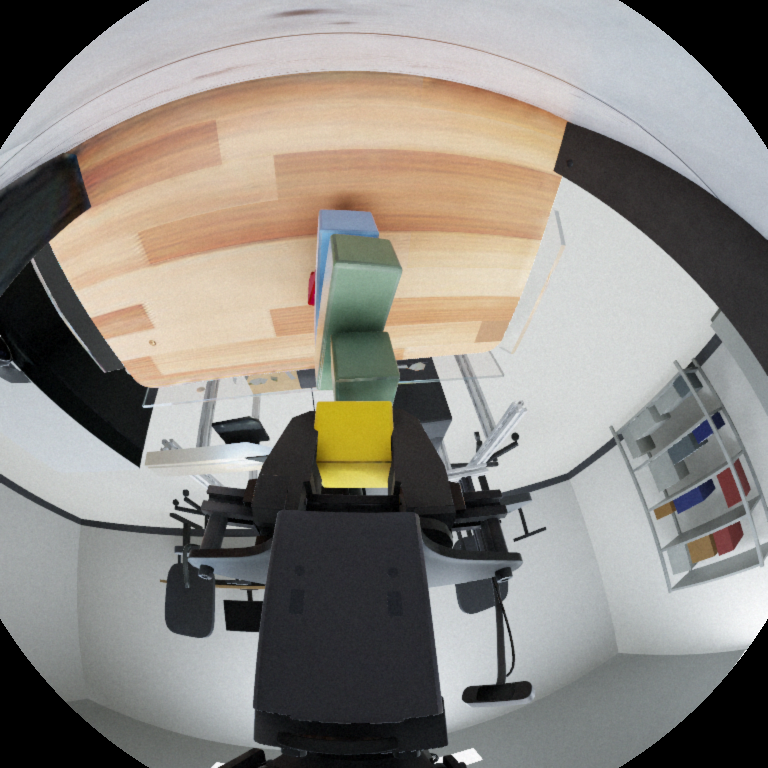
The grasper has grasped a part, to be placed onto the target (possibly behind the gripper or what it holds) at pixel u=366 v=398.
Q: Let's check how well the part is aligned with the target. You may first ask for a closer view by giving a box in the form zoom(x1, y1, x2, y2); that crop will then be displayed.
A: zoom(250, 310, 440, 500)
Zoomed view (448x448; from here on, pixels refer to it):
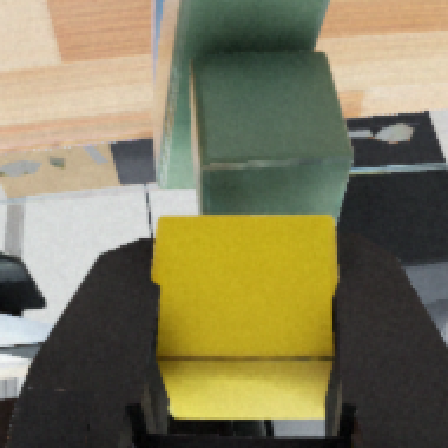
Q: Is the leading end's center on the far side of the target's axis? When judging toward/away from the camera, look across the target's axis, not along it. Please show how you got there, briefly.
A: Leading end at (249, 257), target at (273, 208)
Gap along the axis ≈ 12.4 mm
Pushed straight on, it lands at (241, 202)
Its miss has a component of 10.7 px towards the camera
Scale that way ≈ 2.89 px/mm
Offset = 10.7 / 2.89 = 3.7 mm
Answer: No
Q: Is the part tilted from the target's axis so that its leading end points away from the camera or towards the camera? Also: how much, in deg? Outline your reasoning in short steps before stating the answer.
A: If it were straight, the part would be seen about 60° from end-on
It's seen about 59° from end-on
Its rear end leans 60 - 59 = 1° towards the camera, so its leading end points away from the camera
Answer: 1 deg away
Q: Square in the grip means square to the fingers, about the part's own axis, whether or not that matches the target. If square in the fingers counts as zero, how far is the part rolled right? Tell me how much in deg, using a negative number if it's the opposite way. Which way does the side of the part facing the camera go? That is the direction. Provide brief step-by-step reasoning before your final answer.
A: Across its leading end, its midline runs from (167, 257) to (331, 257)
Square in the fingers, that would run from (167, 256) to (331, 258)
So it's rolled about 2° left
Answer: -2
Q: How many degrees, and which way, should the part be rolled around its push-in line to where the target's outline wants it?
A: 5° clockwise.
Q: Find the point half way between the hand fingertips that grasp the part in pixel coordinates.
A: (248, 281)
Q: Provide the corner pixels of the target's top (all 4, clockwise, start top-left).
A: (200, 165), (357, 156), (334, 242), (201, 253)
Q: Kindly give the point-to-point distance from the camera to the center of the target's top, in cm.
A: 14.3 cm
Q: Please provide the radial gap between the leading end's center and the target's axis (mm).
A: 7.0
